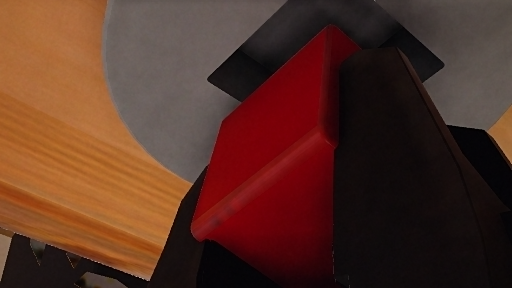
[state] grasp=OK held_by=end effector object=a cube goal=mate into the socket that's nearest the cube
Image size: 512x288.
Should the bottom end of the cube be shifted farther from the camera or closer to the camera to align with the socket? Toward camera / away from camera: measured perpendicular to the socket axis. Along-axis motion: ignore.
closer
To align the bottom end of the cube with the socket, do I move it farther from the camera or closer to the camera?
closer
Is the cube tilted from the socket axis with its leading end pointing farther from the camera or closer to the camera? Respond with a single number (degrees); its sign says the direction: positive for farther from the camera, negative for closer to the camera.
+9
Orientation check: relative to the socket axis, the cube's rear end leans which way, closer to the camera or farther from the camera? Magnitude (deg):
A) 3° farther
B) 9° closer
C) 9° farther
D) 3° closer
B
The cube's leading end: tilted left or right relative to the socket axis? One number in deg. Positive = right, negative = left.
+10
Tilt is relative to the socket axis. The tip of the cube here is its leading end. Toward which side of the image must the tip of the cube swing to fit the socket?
Left
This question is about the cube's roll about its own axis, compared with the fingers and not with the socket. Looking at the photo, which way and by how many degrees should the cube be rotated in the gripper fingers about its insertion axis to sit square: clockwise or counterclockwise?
clockwise, 2°
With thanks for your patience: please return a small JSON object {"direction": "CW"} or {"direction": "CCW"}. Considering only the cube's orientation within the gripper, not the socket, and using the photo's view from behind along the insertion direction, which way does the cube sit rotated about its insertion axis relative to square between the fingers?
{"direction": "CCW"}
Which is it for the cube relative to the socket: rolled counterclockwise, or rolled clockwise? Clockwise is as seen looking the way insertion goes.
counterclockwise
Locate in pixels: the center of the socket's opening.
[327, 72]
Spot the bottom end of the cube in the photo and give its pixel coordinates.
[333, 121]
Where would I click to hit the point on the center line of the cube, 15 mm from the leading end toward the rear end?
[330, 178]
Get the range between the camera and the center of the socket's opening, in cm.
10.8 cm
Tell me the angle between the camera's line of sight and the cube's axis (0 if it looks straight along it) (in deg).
37
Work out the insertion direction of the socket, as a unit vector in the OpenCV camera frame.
[-0.08, -0.71, 0.70]
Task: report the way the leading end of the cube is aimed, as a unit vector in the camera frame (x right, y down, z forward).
[0.13, -0.64, 0.76]
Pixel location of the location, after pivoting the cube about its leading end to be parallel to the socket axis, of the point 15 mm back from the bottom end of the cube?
[348, 184]
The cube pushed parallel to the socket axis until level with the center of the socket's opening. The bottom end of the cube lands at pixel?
[326, 94]
